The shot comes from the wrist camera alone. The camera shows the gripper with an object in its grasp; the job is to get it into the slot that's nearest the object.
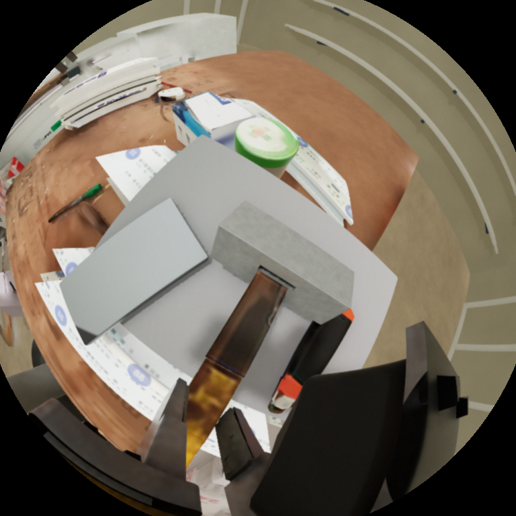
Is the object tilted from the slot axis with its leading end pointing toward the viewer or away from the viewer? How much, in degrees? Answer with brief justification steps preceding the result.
If it were straight, the object would be seen about 52° from end-on
It's seen about 56° from end-on
Its rear end leans 56 - 52 = 4° away from the viewer, so its leading end points toward the viewer
=> Toward, 4°

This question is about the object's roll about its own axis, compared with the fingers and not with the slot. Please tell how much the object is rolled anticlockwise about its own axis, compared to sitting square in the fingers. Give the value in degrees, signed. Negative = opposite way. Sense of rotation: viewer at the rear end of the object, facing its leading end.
9

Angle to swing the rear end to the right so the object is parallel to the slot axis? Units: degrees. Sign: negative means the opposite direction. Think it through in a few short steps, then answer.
Leading end at (273, 279)
50 mm back along its center line: (235, 347)
If it were straight, that would be at (237, 347)
The difference has a component of 1.6 px to the left
At about 1.91 px/mm, that's 1.6 / 1.91 = 0.8 mm
Its rear end leans asin(0.8 / 50) = 1° that way, so its leading end points to the right
=> 1
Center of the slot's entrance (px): (276, 278)
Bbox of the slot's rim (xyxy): [256, 264, 296, 291]
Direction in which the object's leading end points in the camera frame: [0.43, -0.67, 0.60]

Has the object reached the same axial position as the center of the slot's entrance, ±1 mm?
Yes
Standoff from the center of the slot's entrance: 0.8 mm
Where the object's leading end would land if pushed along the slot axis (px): (273, 278)
